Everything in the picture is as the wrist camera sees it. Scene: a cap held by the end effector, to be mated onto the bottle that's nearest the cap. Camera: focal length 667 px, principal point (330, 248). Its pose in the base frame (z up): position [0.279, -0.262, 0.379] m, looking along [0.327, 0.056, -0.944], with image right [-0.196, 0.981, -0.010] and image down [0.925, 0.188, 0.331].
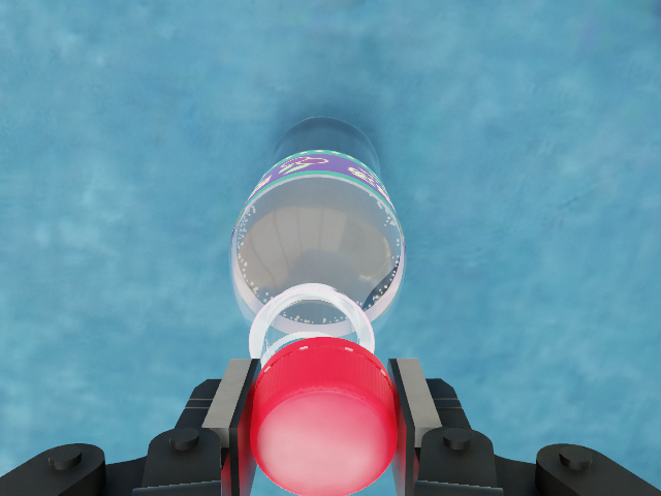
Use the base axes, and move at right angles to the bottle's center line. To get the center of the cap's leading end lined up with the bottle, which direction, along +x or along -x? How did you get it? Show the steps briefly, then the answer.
Move right ≈ -3.5 mm, along [-0.14, 0.99, 0.00]
Move to the far side ≈ 2.3 mm, along [0.99, 0.14, 0.00]
x: -3.5 × -0.14 + 2.3 × 0.99 = 2.8 mm
Final answer: +x
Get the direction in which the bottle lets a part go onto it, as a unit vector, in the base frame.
[0.00, 0.00, -1.00]
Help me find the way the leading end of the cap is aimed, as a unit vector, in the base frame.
[-0.07, -0.03, -1.00]
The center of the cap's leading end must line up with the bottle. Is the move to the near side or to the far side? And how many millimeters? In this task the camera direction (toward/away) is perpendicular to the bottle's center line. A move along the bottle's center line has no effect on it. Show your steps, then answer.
Leading end at (323, 395), bottle at (309, 377)
Gap along the axis ≈ 11.2 mm
Pushed straight on, it lands at (324, 370)
Its miss has a component of 8.5 px to the near side
Scale that way ≈ 3.68 px/mm
Offset = 8.5 / 3.68 = 2.3 mm
Final answer: far side, 2.3 mm
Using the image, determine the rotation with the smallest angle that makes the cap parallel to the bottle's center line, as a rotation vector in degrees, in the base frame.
[2, -4, 0]
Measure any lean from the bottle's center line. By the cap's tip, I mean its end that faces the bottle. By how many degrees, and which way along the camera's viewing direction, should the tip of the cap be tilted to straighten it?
4° away from the camera
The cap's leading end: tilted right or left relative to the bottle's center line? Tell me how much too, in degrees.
left, 1°
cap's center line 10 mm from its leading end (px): (323, 424)
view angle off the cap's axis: 36°
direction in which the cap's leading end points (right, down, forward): [-0.01, -0.40, 0.92]
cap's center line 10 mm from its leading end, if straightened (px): (322, 421)
